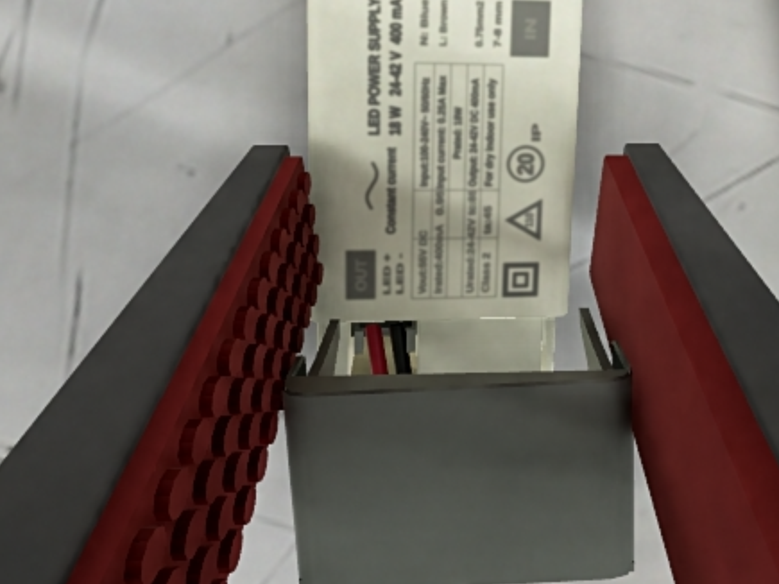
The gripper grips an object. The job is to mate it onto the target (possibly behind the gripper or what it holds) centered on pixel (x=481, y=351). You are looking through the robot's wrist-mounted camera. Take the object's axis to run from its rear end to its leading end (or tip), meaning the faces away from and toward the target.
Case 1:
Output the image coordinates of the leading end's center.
(463, 386)
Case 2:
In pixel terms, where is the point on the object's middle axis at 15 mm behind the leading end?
(462, 465)
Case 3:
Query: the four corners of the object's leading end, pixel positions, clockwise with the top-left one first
(330, 319), (588, 307), (590, 451), (341, 464)
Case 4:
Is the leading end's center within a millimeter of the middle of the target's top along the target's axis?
no
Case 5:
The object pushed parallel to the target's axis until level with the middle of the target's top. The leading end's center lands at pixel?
(457, 348)
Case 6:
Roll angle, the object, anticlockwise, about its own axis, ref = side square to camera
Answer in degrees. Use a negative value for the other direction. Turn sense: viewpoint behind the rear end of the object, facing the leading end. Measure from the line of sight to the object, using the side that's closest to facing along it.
3
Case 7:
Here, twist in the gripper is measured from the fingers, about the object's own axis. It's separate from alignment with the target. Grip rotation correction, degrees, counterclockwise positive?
-2°
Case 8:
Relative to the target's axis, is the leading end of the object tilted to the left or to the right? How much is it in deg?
right, 5°
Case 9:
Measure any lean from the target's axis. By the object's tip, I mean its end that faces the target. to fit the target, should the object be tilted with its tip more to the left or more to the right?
left
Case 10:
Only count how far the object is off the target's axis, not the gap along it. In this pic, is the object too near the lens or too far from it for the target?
Too near
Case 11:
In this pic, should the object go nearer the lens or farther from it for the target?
Farther
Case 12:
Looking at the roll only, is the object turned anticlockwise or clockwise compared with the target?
anticlockwise
